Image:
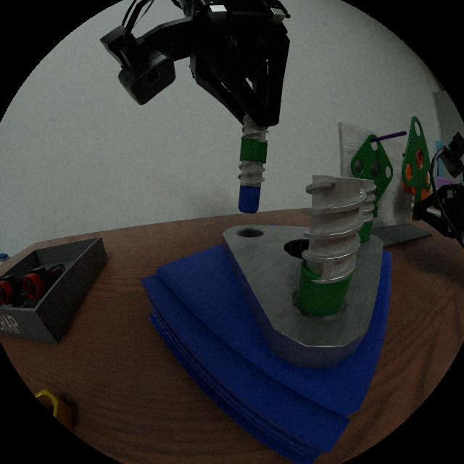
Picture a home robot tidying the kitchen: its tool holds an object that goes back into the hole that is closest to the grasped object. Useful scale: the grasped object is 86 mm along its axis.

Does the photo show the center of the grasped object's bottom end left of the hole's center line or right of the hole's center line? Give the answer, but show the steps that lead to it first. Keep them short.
Lower end at (247,212), hole at (250,232)
Gap along the axis ≈ 17.9 mm
Pushed straight in, it lands at (248,233)
Its miss has a component of 2.4 px left
Scale that way ≈ 1.23 px/mm
Offset = 2.4 / 1.23 = 2.0 mm
=> left
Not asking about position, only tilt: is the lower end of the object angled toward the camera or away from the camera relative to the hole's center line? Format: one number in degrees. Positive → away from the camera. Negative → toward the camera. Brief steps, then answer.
If it were straight, the object would be seen about 78° from end-on
It's seen about 80° from end-on
Its back end leans 80 - 78 = 2° away from the camera, so its lower end points toward the camera
=> -2
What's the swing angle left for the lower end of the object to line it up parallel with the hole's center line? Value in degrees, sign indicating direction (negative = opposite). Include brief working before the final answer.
Lower end at (247,212)
50 mm back along its center line: (253,147)
If it were straight, that would be at (244,147)
The difference has a component of 9.0 px right
At about 1.34 px/mm, that's 9.0 / 1.34 = 6.7 mm
Its back end leans asin(6.7 / 50) = 8° that way, so its lower end points left
=> -8
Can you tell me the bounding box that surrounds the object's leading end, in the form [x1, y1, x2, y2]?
[238, 210, 256, 213]
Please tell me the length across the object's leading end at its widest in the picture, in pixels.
18 px
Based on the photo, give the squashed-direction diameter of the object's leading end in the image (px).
3 px
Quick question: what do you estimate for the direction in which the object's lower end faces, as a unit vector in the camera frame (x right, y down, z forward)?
[-0.08, 0.95, 0.29]
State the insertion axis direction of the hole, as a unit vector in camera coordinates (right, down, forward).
[0.05, 0.95, 0.32]
